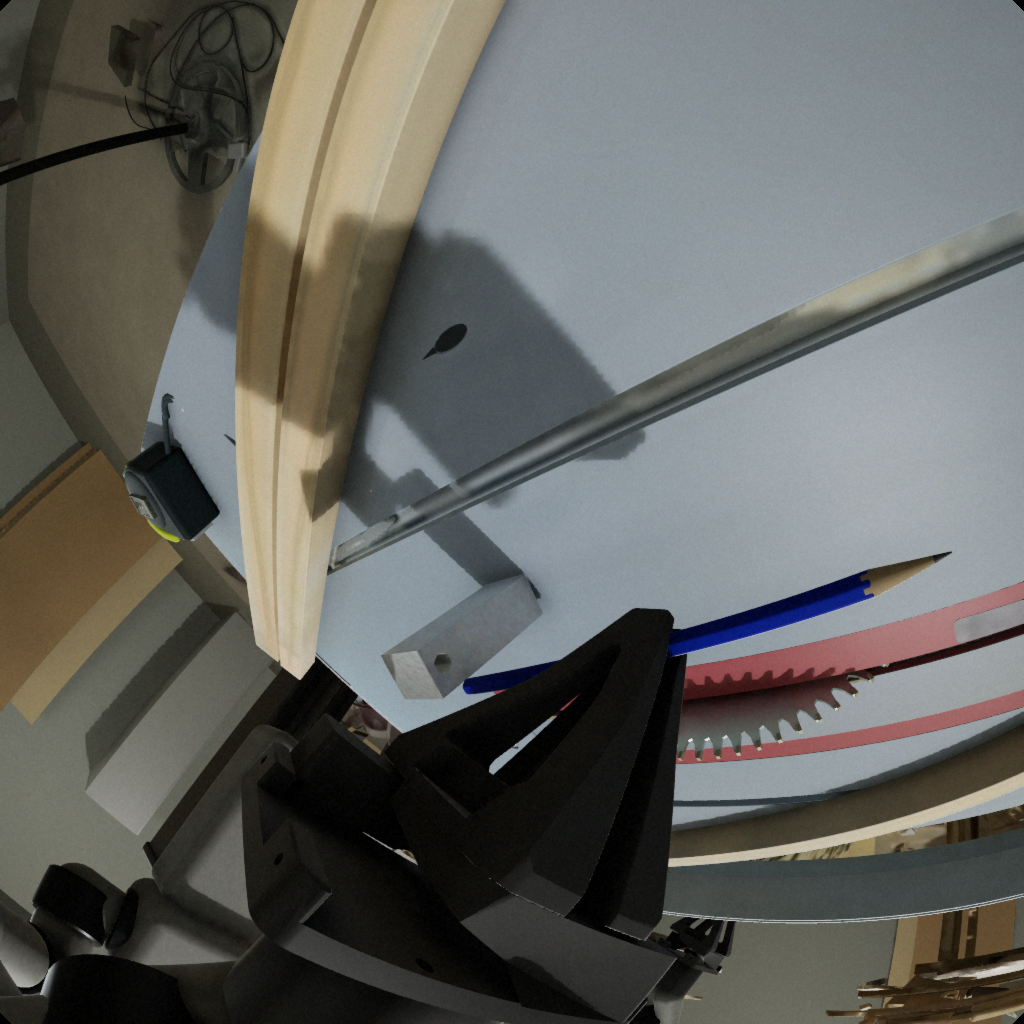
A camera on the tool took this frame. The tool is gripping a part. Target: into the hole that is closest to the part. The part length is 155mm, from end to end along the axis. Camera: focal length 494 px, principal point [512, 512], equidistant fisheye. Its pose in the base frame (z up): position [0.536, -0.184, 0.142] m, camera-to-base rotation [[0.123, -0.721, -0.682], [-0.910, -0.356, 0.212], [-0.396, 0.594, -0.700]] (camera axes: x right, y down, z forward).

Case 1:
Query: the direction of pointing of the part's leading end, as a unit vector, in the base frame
[-0.78, 0.63, 0.04]
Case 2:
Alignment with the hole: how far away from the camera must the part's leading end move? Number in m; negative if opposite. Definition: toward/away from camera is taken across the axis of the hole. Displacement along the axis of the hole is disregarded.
-0.0043
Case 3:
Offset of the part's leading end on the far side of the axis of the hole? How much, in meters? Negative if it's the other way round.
0.0043
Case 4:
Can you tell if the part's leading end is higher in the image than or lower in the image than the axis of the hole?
Lower
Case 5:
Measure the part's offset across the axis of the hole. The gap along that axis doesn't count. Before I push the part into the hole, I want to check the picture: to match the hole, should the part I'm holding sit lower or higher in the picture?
higher
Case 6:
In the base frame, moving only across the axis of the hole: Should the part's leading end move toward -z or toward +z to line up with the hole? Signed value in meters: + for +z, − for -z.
-0.0042
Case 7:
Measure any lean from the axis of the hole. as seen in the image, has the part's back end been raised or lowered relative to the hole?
it's been raised.
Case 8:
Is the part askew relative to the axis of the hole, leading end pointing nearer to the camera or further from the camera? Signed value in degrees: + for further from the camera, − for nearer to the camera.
1
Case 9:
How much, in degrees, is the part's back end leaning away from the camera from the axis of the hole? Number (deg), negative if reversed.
-1
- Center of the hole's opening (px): [443, 663]
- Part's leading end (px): [467, 687]
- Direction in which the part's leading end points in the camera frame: [-0.68, 0.36, 0.64]
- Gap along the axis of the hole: 0.0074 m
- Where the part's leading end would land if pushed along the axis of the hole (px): [454, 687]
